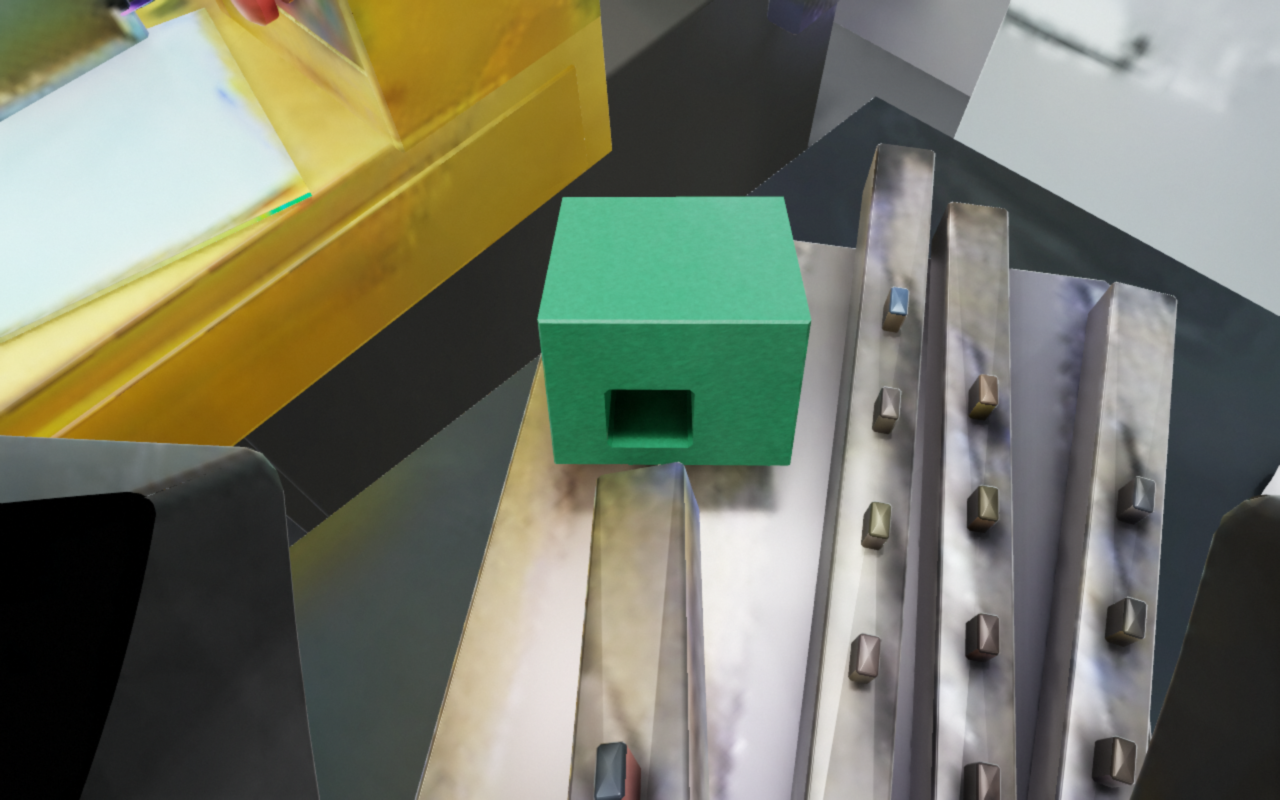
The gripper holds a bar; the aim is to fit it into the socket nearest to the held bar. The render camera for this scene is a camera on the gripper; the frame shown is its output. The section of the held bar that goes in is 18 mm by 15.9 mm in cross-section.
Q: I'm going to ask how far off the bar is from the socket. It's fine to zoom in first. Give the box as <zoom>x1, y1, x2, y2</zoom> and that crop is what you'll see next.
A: <zoom>410, 290, 920, 800</zoom>
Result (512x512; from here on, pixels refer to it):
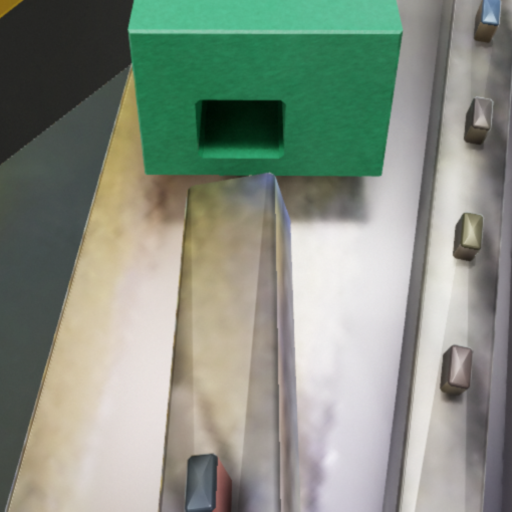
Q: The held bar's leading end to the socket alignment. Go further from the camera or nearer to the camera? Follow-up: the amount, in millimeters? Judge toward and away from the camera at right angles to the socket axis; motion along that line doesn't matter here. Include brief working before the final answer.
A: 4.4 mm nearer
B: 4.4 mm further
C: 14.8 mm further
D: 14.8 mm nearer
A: Leading end at x=239, y=202, socket at x=240, y=130
Gap along the axis ≈ 17.0 mm
Pushed straight in, it lands at x=241, y=144
Its miss has a component of 14.8 px further from the camera
Scale that way ≈ 3.39 px/mm
Offset = 14.8 / 3.39 = 4.4 mm
Answer: A
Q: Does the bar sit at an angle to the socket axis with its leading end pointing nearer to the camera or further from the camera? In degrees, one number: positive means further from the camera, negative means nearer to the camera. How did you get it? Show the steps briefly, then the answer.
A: If it were straight, the bar would be seen about 47° from end-on
It's seen about 48° from end-on
Its back end leans 48 - 47 = 1° further from the camera, so its leading end points nearer to the camera
Answer: -1
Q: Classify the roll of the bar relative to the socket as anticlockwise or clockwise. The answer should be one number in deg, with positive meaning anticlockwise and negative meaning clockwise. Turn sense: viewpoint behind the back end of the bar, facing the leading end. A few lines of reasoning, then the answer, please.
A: Across its leading end, its midline runs from x=197, y=209 to x=282, y=194
Matched to the socket, that would run from x=195, y=201 to x=283, y=202
So it's rolled about 15° anticlockwise
Answer: +15
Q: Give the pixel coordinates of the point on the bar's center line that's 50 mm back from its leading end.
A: x=233, y=438
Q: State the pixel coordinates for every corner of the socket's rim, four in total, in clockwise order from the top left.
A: x=194, y=99, x=285, y=100, x=283, y=158, x=198, y=157
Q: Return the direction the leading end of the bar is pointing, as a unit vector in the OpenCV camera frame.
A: [0.03, -0.67, 0.75]
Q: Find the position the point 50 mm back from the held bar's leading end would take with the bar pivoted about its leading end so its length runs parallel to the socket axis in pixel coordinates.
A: x=233, y=435
